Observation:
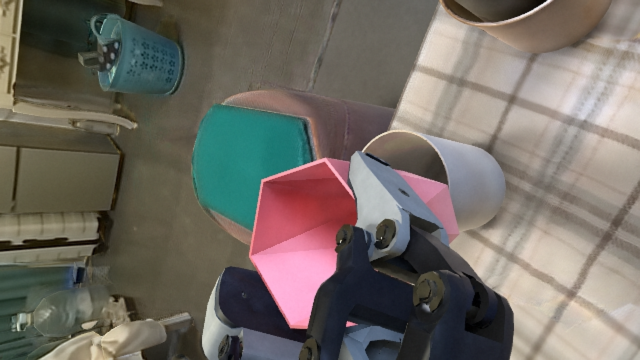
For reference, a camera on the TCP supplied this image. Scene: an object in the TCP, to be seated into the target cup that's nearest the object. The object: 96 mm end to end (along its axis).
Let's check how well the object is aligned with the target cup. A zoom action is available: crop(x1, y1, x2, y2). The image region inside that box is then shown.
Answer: crop(270, 30, 600, 360)
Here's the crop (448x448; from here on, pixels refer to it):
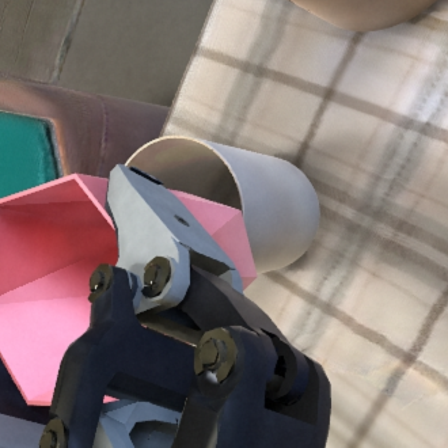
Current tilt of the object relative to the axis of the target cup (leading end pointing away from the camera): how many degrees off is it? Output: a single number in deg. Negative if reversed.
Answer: 5
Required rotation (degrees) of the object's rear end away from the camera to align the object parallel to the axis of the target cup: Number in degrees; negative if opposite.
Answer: 5
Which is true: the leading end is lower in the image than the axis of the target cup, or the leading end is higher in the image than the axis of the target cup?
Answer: lower
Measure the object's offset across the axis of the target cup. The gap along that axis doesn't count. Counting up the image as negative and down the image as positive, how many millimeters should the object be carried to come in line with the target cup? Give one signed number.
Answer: -18 mm
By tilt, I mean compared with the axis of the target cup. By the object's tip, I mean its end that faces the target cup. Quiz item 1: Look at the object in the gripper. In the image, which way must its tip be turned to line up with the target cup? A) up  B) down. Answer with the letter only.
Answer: B
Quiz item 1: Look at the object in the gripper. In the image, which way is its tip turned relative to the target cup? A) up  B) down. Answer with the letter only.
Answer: A
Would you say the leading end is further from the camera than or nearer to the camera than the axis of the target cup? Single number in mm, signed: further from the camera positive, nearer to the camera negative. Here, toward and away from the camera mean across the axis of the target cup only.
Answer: -15
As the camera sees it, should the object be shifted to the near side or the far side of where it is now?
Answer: the far side
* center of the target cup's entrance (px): (170, 213)
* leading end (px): (196, 252)
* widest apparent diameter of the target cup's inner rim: 152 px
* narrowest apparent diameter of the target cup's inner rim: 130 px
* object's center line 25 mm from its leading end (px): (168, 260)
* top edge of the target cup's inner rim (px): (166, 138)
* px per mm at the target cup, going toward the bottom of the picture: 2.1
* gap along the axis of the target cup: 5 mm
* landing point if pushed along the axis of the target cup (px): (201, 252)
